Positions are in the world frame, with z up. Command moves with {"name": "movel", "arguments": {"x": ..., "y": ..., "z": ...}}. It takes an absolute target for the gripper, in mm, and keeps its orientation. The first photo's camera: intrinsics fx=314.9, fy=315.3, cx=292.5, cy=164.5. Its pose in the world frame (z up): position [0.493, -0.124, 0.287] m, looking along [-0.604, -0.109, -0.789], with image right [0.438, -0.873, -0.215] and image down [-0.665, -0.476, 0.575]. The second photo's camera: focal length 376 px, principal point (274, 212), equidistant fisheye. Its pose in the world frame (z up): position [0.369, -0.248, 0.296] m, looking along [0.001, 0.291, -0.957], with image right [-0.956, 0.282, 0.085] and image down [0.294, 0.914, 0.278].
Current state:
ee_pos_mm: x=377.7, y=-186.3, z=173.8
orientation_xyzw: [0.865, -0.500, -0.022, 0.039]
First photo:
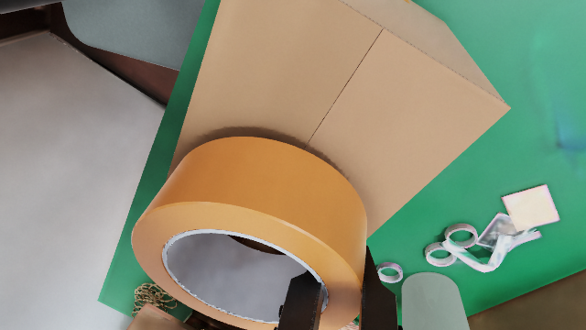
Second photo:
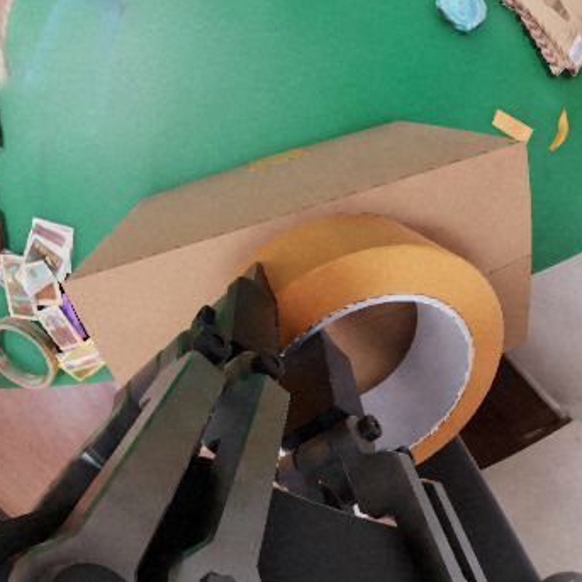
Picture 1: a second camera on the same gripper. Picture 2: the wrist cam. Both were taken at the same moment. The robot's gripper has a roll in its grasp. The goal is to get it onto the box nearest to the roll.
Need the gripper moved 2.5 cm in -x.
{"name": "movel", "arguments": {"x": 352.7, "y": -186.3, "z": 173.8}}

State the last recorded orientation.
[0.865, -0.500, -0.022, 0.039]

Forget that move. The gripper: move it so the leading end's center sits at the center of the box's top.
{"name": "movel", "arguments": {"x": 377.9, "y": -184.0, "z": 165.4}}
